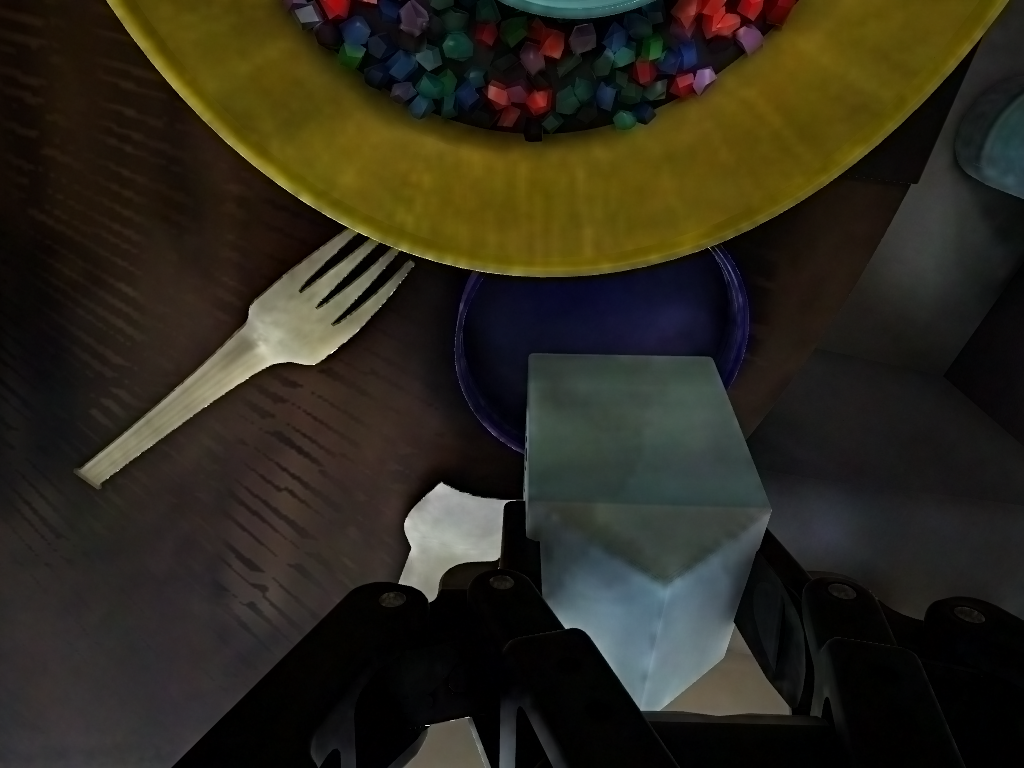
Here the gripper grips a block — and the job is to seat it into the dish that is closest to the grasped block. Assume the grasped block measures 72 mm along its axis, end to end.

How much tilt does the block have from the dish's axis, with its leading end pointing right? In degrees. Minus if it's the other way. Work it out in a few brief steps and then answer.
Leading end at [610, 428]
50 mm back along its center line: [627, 570]
If it were straight, that would be at [649, 559]
The difference has a component of 24.9 px left
At about 4.57 px/mm, that's 24.9 / 4.57 = 5.4 mm
Its rear end leans asin(5.4 / 50) = 6° that way, so its leading end points right
Answer: 6
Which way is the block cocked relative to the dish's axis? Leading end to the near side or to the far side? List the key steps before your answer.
If it were straight, the block would be seen about 37° from end-on
It's seen about 39° from end-on
Its rear end leans 39 - 37 = 2° to the far side, so its leading end points to the near side
Answer: Near side
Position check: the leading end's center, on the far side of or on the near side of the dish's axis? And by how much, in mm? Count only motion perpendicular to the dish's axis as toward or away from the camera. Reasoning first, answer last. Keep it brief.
Leading end at [610, 428], dish at [602, 350]
Gap along the axis ≈ 29.0 mm
Pushed straight in, it lands at [594, 375]
Its miss has a component of 22.1 px to the far side
Scale that way ≈ 2.73 px/mm
Offset = 22.1 / 2.73 = 8.1 mm
Answer: 8.1 mm to the far side
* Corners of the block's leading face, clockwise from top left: [527, 349], [712, 355], [682, 496], [523, 490]
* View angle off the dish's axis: 30 degrees
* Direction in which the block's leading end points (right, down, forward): [0.04, -0.58, 0.81]
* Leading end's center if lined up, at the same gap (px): [619, 400]
